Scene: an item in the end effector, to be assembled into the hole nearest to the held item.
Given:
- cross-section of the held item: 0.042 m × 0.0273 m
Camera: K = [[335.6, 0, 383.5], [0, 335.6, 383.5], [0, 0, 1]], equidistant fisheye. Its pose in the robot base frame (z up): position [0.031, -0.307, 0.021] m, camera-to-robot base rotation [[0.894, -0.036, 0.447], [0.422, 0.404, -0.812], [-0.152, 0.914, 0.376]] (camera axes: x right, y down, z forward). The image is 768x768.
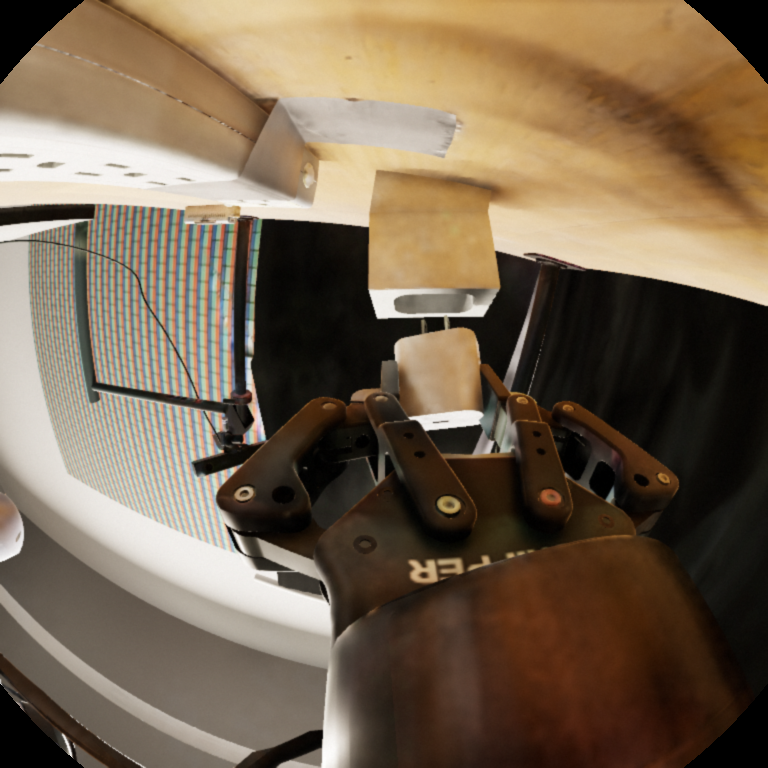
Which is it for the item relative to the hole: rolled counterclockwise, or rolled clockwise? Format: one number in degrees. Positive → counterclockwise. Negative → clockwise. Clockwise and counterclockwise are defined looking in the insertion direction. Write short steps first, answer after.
Across its leading end, its midline runs from (422, 321) to (447, 316)
Matched to the hole, that would run from (422, 319) to (448, 318)
So it's rolled about 19° counterclockwise
=> 19
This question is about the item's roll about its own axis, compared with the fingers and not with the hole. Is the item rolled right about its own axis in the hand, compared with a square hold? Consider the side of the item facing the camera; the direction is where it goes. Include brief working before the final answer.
Across its leading end, its midline runs from (422, 321) to (447, 316)
Square in the fingers, that would run from (422, 318) to (447, 319)
So it's rolled about 25° left
=> no
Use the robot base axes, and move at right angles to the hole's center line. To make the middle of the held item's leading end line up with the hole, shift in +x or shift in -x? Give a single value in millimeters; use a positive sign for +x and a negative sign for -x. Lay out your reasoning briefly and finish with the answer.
Move right ≈ 0.1 mm, along [0.81, 0.53, -0.24]
Move away from the camera ≈ -6.4 mm, along [0.58, -0.67, 0.47]
x: 0.1 × 0.81 + -6.4 × 0.58 = -3.6 mm
=> -3.6
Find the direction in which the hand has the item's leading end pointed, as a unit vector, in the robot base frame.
[0.21, -0.67, -0.71]
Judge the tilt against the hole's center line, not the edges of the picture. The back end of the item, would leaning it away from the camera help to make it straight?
Yes
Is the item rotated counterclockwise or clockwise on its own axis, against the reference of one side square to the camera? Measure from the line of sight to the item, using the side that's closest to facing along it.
counterclockwise
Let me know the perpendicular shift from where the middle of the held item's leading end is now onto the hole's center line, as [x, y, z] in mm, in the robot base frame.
[-3.7, 4.3, -3.1]
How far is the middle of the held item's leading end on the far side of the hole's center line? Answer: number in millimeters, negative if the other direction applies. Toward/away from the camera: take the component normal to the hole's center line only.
6.4
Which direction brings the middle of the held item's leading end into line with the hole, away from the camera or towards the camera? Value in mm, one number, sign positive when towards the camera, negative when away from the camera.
6.4
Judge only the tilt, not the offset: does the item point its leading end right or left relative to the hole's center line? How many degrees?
1° left
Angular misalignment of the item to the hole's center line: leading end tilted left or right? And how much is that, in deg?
1° left
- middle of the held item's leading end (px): (435, 318)
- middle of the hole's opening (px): (434, 304)
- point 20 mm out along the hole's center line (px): (436, 340)
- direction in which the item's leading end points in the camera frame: [0.01, -0.93, 0.38]
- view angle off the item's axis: 57°
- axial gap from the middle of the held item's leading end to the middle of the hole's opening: 6.0 mm
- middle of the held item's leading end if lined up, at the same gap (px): (435, 314)
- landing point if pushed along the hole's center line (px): (434, 308)
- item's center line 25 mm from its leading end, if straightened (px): (437, 363)
